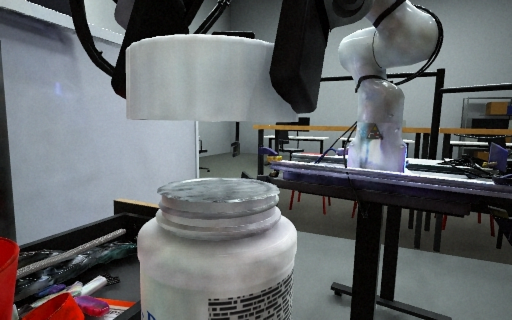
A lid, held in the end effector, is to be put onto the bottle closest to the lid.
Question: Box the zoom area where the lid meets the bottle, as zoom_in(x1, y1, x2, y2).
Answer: zoom_in(60, 0, 360, 300)
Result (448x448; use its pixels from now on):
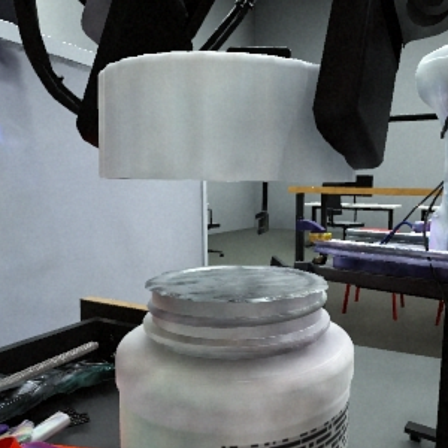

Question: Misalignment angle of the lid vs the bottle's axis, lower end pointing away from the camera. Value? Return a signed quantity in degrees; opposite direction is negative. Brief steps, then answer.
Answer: If it were straight, the lid would be seen about 91° from end-on
It's seen about 89° from end-on
Its tail end leans 91 - 89 = 2° closer to the camera, so its lower end points farther from the camera
Final answer: 2

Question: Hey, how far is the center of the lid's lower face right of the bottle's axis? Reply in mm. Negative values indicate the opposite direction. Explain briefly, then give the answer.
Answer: Lower end at [232, 179], bottle at [239, 277]
Gap along the axis ≈ 22.0 mm
Pushed straight on, it lands at [232, 282]
Its miss has a component of 7.1 px left
Scale that way ≈ 4.54 px/mm
Offset = 7.1 / 4.54 = 1.6 mm
Final answer: -1.6

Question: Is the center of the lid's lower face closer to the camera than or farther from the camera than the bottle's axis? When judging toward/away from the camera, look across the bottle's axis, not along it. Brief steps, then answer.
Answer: Lower end at [232, 179], bottle at [239, 277]
Gap along the axis ≈ 22.0 mm
Pushed straight on, it lands at [232, 282]
Its miss has a component of 4.6 px closer to the camera
Scale that way ≈ 0.95 px/mm
Offset = 4.6 / 0.95 = 4.8 mm
Final answer: Closer

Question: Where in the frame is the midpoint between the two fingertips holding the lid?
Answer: [216, 166]

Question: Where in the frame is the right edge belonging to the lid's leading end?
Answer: [351, 181]

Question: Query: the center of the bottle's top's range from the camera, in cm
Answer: 10.0 cm

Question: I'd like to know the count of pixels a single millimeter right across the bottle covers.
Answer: 4.4

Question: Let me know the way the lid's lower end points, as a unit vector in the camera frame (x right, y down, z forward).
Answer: [-0.02, 0.99, 0.14]

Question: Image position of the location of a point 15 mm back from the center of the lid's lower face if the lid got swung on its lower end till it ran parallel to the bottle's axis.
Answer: [232, 106]

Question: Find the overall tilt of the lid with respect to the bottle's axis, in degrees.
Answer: 2°

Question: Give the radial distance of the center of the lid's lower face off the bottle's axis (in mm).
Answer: 5.1 mm
